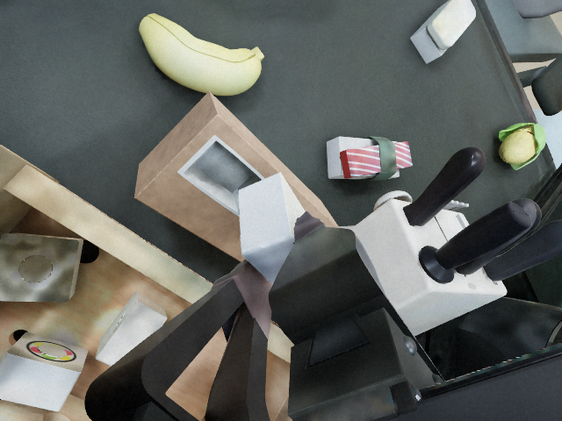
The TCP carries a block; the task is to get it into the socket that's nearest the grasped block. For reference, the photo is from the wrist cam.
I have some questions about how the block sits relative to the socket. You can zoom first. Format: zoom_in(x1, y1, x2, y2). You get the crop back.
zoom_in(110, 100, 390, 380)
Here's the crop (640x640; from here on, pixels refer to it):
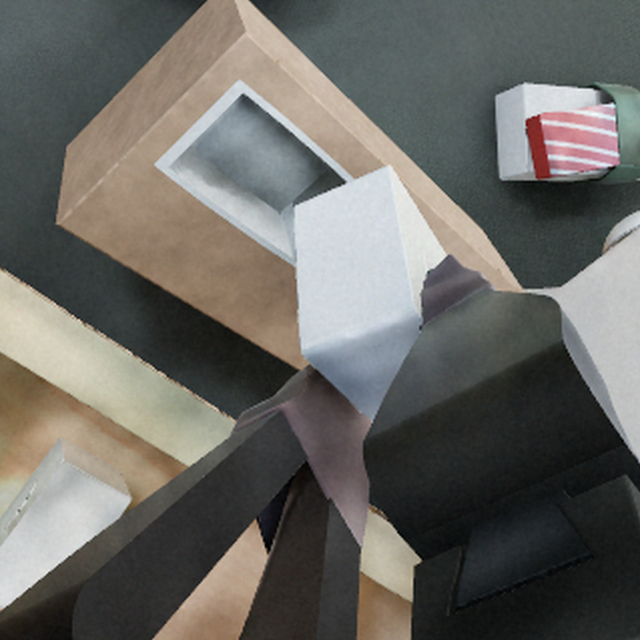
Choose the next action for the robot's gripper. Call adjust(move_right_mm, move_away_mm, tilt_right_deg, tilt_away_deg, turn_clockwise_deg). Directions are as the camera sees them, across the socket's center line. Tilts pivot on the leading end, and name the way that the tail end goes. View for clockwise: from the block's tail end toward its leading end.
adjust(-18.5, -5.8, 11, -8, -13)
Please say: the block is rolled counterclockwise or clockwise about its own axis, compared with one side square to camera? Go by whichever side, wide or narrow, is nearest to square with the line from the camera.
Counterclockwise
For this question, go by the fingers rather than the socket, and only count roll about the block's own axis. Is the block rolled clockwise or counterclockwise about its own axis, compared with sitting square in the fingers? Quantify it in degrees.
Clockwise, 8°
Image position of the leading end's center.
[379, 238]
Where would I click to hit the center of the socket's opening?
[270, 182]
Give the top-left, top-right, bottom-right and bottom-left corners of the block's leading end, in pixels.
[293, 202], [388, 161], [455, 269], [373, 301]
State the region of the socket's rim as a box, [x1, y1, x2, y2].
[166, 91, 363, 259]
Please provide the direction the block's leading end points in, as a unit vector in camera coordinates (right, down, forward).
[-0.12, -0.73, 0.68]
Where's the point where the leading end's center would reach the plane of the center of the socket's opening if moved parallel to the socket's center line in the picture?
[349, 174]
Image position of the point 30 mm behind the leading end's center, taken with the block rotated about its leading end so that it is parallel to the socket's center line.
[423, 328]
